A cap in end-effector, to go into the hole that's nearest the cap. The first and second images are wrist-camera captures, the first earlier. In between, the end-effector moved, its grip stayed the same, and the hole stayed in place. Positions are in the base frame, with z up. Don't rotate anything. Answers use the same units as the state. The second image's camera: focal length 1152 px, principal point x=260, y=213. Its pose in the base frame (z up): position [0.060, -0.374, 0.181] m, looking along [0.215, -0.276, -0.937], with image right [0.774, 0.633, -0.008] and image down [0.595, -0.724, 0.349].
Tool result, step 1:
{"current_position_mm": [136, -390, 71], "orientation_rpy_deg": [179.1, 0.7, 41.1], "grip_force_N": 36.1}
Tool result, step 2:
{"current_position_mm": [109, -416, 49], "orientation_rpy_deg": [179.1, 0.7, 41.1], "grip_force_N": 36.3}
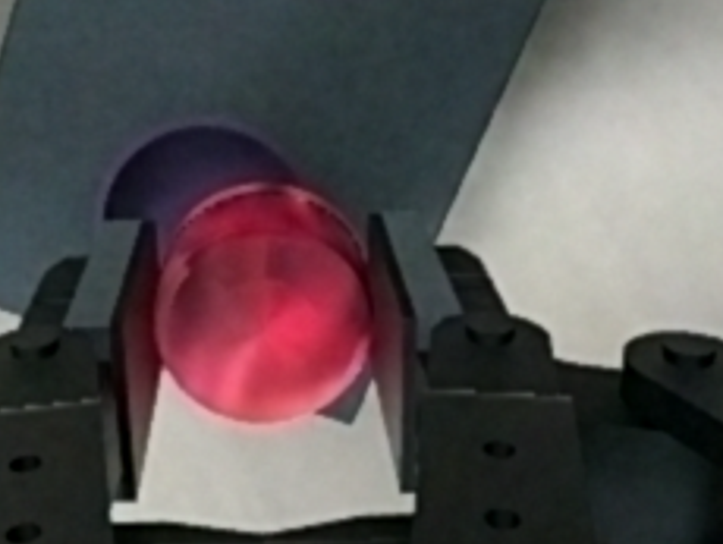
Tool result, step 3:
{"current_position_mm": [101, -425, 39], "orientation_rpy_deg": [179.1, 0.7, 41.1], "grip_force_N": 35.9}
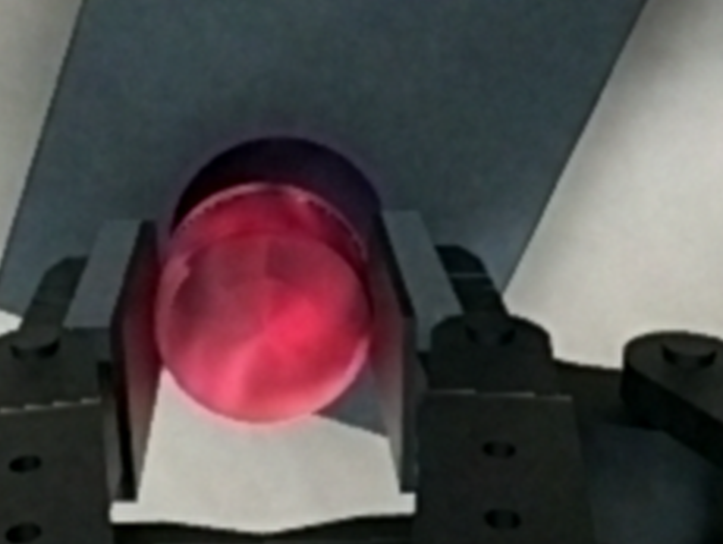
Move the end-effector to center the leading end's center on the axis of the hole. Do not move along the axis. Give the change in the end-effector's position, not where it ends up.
[0, 4, 0]
